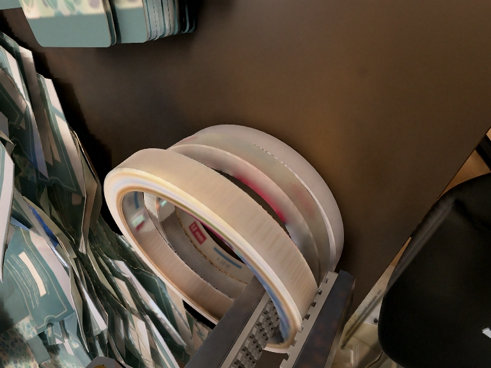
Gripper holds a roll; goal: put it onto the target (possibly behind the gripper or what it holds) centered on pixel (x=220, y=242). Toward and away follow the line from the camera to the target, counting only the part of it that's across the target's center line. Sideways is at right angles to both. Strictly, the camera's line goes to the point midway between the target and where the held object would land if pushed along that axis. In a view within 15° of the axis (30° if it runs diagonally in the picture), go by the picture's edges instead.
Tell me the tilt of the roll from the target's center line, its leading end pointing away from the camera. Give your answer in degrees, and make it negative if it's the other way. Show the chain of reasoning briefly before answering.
Leading end at (212, 247)
10 mm back along its center line: (196, 266)
If it were straight, that would be at (197, 264)
The difference has a component of 2.6 px away from the camera
At about 1.32 px/mm, that's 2.6 / 1.32 = 2.0 mm
Its tail end leans asin(2.0 / 10) = 12° that way, so its leading end points toward the camera
Answer: -12

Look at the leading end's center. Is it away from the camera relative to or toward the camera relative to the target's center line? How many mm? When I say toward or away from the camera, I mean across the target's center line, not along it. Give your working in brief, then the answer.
Leading end at (212, 247), target at (220, 242)
Gap along the axis ≈ 12.1 mm
Pushed straight on, it lands at (229, 229)
Its miss has a component of 15.4 px toward the camera
Scale that way ≈ 1.35 px/mm
Offset = 15.4 / 1.35 = 11.4 mm
Answer: Toward, 11.4 mm
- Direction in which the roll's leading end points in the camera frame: [0.56, -0.61, 0.55]
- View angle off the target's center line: 56 degrees
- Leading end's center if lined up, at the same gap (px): (204, 260)
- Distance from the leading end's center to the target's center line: 11.5 mm
